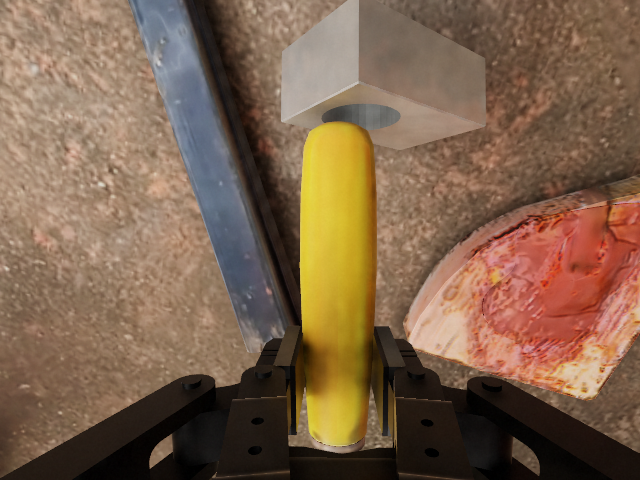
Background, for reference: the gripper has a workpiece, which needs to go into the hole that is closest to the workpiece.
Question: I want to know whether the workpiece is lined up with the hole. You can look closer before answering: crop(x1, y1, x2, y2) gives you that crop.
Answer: crop(130, 30, 480, 380)
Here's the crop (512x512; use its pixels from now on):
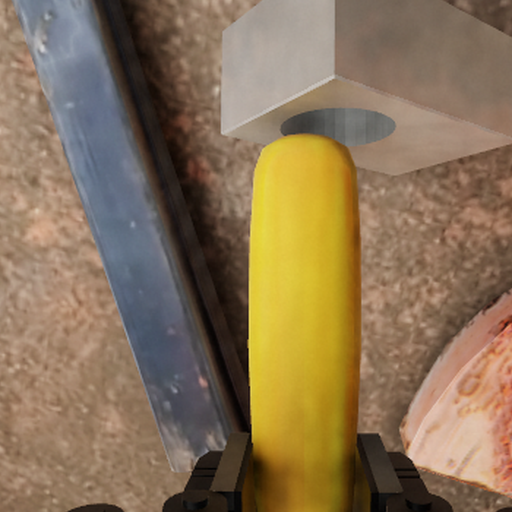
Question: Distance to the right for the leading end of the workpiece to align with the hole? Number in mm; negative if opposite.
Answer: 8
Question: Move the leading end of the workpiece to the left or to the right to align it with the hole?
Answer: right
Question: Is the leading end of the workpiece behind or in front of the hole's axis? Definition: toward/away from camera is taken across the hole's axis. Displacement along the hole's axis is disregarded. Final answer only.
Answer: in front
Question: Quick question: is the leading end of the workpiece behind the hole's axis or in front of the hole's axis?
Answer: in front
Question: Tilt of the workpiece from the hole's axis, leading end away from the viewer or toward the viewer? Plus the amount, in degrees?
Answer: 5 degrees toward
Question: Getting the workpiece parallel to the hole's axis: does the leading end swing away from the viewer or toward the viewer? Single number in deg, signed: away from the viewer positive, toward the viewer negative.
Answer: 5
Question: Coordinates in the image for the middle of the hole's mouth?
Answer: (337, 129)
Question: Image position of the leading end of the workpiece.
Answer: (305, 139)
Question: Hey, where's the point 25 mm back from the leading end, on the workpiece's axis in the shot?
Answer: (305, 242)
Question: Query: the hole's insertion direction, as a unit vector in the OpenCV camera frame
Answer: [0.01, -1.00, 0.04]
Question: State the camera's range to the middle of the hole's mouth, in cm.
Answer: 15.4 cm
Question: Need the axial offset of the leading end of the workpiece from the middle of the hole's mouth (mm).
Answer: 4
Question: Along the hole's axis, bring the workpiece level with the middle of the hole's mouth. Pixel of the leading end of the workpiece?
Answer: (305, 125)
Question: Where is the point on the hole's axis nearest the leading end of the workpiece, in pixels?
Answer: (337, 143)
